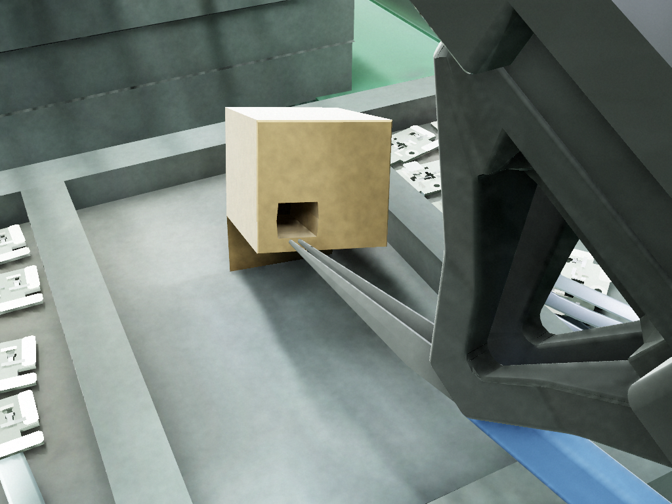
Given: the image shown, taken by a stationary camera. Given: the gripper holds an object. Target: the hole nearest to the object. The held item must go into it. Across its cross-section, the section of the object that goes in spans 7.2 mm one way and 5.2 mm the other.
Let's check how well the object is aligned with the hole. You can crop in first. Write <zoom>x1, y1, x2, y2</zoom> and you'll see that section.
<zoom>210, 150, 370, 310</zoom>
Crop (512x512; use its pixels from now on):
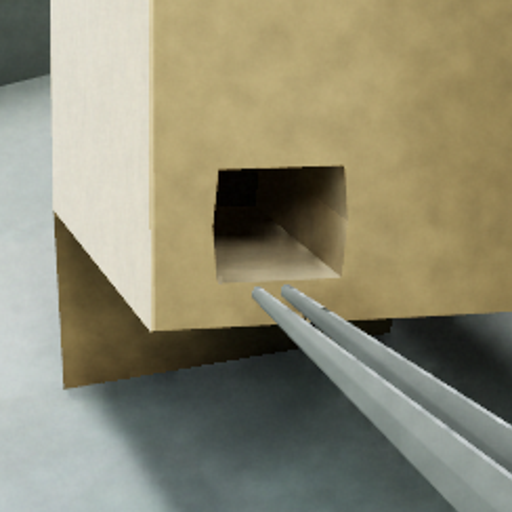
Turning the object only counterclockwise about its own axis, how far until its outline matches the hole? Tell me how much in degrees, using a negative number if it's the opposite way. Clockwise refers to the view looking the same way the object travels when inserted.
8
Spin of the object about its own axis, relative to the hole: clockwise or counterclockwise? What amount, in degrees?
Clockwise, 8°
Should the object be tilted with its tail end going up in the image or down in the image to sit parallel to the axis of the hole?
Up
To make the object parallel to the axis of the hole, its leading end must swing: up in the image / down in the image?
Down
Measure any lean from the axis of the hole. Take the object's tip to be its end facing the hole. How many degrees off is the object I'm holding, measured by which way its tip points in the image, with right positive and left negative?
-22°
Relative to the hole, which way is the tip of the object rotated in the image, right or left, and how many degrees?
Left, 22 degrees
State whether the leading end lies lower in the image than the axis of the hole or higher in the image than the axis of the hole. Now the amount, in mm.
Lower, 4 mm
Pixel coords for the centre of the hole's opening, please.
(280, 224)
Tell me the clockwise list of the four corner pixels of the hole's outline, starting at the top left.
(213, 169), (348, 165), (346, 277), (212, 283)
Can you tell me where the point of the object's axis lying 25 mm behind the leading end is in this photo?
(460, 446)
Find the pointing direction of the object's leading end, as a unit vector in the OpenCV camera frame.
[-0.61, -0.48, 0.63]
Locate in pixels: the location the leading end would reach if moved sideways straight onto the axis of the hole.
(298, 239)
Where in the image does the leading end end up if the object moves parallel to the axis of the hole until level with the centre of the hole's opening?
(252, 273)
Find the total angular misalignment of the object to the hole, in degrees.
28°
